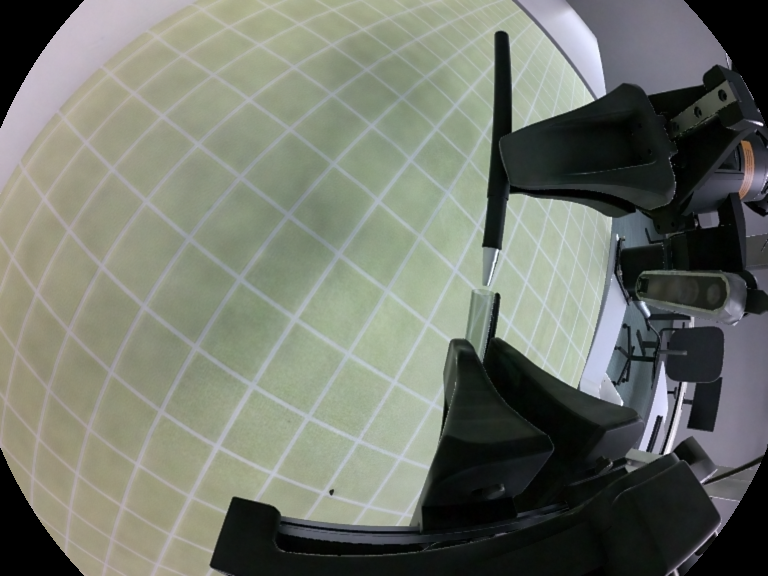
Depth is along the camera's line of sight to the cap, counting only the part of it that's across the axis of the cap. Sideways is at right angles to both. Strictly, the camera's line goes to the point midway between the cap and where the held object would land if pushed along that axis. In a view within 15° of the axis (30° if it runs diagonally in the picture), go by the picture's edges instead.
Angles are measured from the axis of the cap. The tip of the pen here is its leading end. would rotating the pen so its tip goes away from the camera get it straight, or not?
yes

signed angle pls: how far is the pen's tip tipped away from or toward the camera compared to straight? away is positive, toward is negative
-11°

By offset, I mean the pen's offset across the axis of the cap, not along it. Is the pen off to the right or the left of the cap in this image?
The right

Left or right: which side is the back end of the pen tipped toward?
Right
